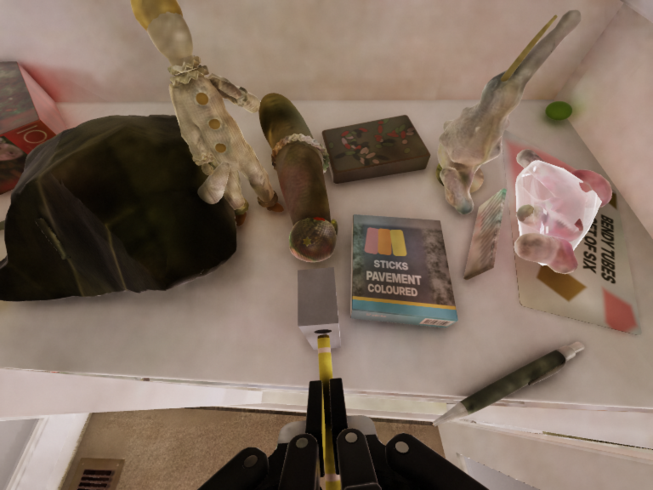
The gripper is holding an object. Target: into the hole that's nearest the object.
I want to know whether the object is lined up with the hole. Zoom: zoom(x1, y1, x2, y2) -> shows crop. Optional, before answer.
zoom(260, 310, 360, 410)
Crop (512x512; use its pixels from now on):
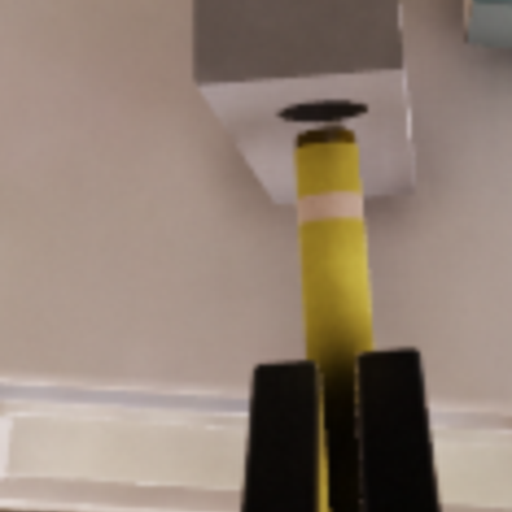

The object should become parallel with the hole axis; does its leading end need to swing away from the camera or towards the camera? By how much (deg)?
0 degrees

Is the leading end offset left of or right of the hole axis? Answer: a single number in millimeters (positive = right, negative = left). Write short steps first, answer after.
Leading end at [325, 132], hole at [322, 111]
Gap along the axis ≈ 2.1 mm
Pushed straight in, it lands at [324, 115]
Its miss has a component of 1.2 px right
Scale that way ≈ 8.1 px/mm
Offset = 1.2 / 8.1 = 0.1 mm
Answer: 0.1

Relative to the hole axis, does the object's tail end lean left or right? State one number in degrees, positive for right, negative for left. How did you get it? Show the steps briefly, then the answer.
Leading end at [325, 132]
30 mm back along its center line: [343, 409]
If it were straight, that would be at [340, 409]
The difference has a component of 4.0 px right
At about 8.97 px/mm, that's 4.0 / 8.97 = 0.4 mm
Its tail end leans asin(0.4 / 30) = 1° that way, so its leading end points left
Answer: 1
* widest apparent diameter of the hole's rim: 91 px
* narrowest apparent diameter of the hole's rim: 21 px
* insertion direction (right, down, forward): [-0.06, -0.85, 0.52]
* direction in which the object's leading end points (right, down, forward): [-0.08, -0.85, 0.52]
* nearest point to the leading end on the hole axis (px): [323, 129]
